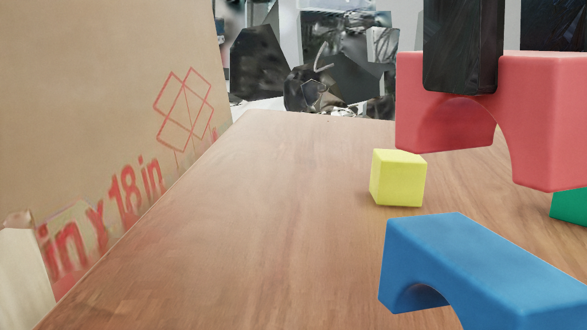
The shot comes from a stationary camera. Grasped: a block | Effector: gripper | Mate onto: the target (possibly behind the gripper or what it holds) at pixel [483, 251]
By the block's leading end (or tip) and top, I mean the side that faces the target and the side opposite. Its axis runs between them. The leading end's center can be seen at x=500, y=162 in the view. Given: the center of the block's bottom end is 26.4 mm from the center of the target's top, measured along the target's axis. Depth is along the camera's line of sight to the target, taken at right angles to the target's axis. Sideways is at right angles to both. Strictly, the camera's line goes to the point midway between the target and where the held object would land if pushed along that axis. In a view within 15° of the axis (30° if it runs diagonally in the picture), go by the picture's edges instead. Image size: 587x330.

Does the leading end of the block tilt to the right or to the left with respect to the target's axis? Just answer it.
Right
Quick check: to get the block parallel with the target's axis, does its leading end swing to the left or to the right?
Left
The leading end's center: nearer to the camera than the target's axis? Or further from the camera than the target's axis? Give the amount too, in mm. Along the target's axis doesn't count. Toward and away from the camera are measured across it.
Further, 0.8 mm
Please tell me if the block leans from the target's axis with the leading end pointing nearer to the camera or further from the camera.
Nearer
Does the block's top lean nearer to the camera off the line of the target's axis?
No
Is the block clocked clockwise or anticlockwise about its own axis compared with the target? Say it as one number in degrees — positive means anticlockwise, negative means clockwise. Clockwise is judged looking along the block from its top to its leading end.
+2
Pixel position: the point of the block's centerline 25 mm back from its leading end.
x=506, y=69
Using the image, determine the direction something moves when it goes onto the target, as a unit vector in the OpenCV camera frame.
[-0.07, 0.96, 0.28]
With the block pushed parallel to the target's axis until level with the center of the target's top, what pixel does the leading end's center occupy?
x=484, y=250
